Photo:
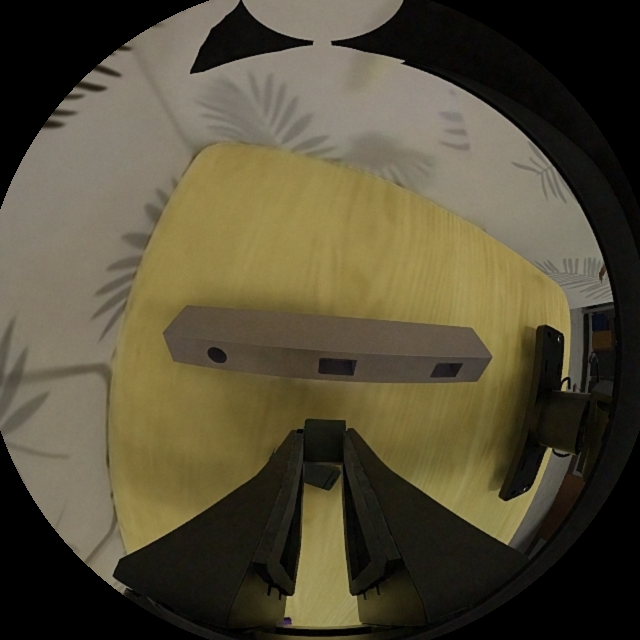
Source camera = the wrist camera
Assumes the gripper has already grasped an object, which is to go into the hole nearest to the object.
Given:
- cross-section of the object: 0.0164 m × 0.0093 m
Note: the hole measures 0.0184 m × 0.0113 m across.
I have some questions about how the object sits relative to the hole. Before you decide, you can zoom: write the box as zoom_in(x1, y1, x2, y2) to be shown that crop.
zoom_in(210, 290, 400, 480)
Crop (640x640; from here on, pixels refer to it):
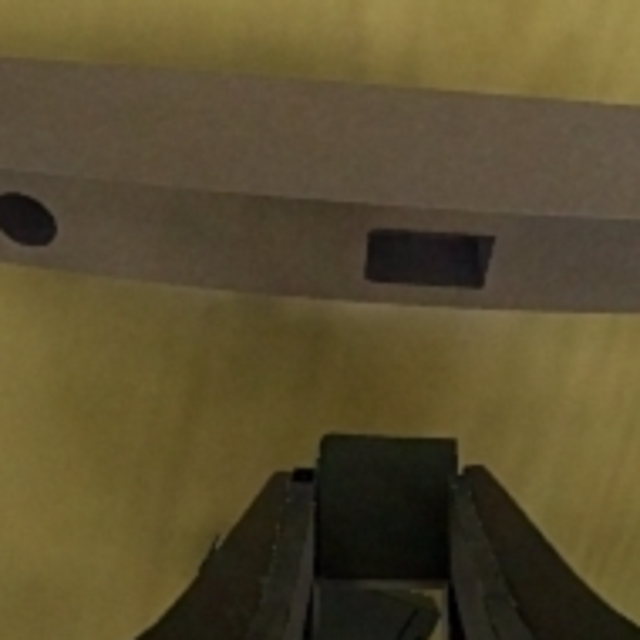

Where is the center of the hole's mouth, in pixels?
(428, 259)

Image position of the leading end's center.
(383, 445)

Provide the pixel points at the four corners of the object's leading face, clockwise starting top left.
(320, 429), (456, 436), (438, 458), (313, 452)

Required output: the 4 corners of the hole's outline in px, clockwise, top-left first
(369, 227), (496, 236), (482, 288), (363, 281)

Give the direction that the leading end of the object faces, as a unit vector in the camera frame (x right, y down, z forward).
[0.01, -0.74, 0.68]

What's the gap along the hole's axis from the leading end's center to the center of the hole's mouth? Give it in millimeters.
31.3 mm

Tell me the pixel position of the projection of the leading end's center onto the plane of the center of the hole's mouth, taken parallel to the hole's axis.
(386, 265)

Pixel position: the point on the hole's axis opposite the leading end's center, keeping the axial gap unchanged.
(434, 440)

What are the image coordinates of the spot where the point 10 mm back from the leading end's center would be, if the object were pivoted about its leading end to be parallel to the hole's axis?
(381, 517)

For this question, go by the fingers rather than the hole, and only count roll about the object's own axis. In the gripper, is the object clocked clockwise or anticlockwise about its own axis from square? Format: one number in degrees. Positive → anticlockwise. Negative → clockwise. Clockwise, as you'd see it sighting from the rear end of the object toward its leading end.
-9

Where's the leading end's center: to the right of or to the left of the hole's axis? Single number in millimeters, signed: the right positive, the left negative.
-6.2

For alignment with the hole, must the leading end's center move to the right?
yes

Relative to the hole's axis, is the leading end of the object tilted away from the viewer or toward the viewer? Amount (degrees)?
14° toward

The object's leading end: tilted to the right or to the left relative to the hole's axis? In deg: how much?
1° left

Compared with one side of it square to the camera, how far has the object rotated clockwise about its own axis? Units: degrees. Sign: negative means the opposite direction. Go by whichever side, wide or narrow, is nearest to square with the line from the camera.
+10
